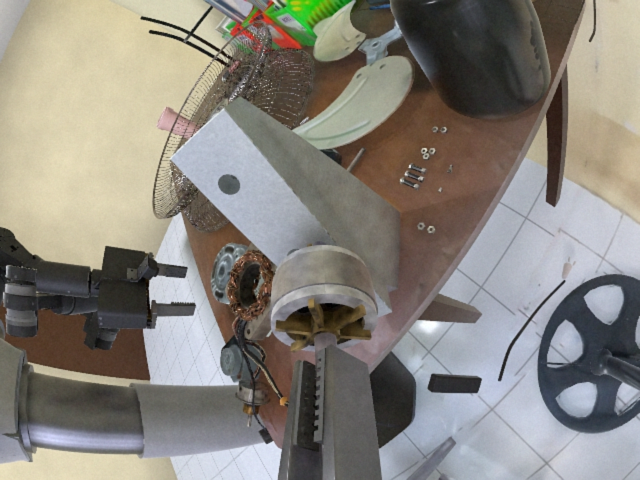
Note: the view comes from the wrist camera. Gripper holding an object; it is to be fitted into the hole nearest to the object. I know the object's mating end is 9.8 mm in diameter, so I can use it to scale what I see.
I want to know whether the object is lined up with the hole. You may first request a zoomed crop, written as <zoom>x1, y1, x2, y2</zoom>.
<zoom>260, 180, 380, 300</zoom>
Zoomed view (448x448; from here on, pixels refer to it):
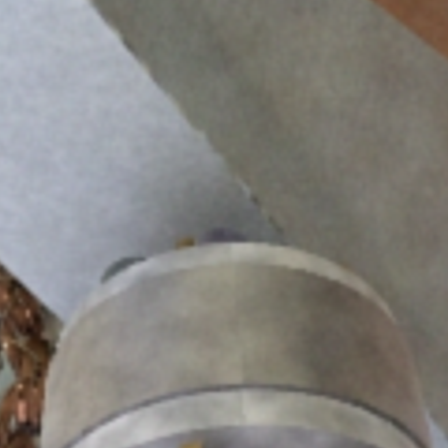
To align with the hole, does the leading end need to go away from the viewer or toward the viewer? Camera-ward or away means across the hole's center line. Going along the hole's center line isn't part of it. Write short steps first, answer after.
Leading end at [221, 251], hole at [138, 284]
Gap along the axis ≈ 2.5 mm
Pushed straight in, it lands at [221, 241]
Its miss has a component of 46.1 px toward the viewer
Scale that way ≈ 4.44 px/mm
Offset = 46.1 / 4.44 = 10.4 mm
Answer: Away
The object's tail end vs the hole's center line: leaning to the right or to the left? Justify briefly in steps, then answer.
Leading end at [221, 251]
30 mm back along its center line: [230, 390]
If it were straight, that would be at [223, 389]
The difference has a component of 7.7 px to the right
At about 7.01 px/mm, that's 7.7 / 7.01 = 1.1 mm
Its tail end leans asin(1.1 / 30) = 2° that way, so its leading end points to the left
Answer: Right
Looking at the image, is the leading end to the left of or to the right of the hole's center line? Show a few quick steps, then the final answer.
Leading end at [221, 251], hole at [138, 284]
Gap along the axis ≈ 2.5 mm
Pushed straight in, it lands at [221, 241]
Its miss has a component of 81.3 px to the right
Scale that way ≈ 5.94 px/mm
Offset = 81.3 / 5.94 = 13.7 mm
Answer: Right
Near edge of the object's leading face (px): [223, 228]
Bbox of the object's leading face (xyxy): [191, 228, 252, 274]
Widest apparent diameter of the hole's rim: 76 px
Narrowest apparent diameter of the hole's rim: 55 px
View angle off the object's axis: 41°
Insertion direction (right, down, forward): [-0.01, -0.64, 0.77]
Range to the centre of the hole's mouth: 17.9 cm
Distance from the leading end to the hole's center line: 17.2 mm
